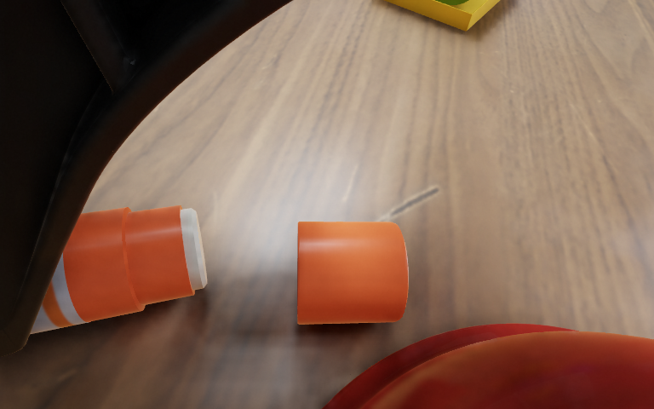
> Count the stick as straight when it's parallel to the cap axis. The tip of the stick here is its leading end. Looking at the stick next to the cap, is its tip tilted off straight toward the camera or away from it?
Its tip is tilted off away from the camera.
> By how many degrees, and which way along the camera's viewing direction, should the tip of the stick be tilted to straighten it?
10° toward the camera
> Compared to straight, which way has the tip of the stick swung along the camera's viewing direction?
Away from the camera
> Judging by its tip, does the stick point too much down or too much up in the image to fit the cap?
up
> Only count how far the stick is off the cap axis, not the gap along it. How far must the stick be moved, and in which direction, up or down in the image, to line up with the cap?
6.5 mm down
